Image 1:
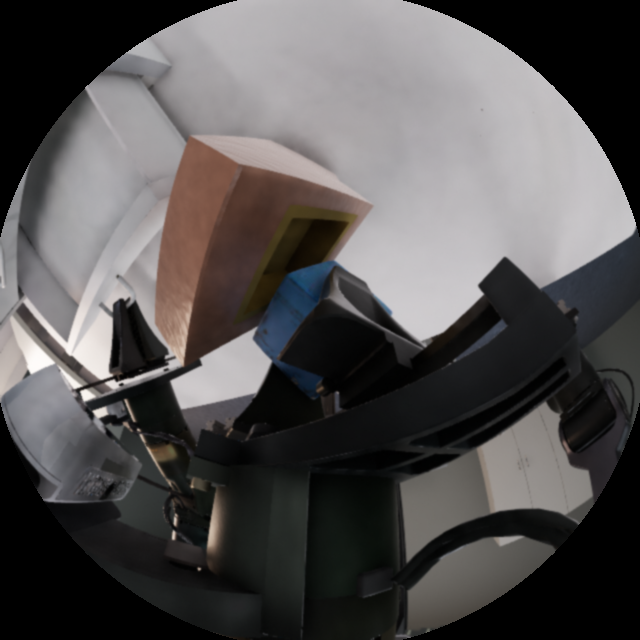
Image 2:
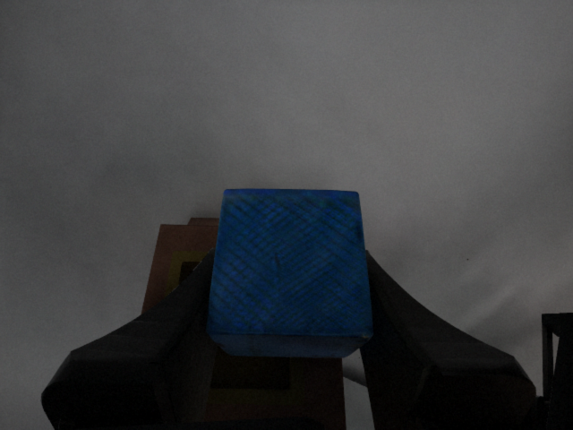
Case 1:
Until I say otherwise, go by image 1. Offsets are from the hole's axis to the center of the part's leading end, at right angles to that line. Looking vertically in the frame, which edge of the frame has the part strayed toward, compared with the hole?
The bottom edge

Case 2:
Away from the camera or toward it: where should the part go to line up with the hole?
Toward it

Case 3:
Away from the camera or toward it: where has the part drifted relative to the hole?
Away from it
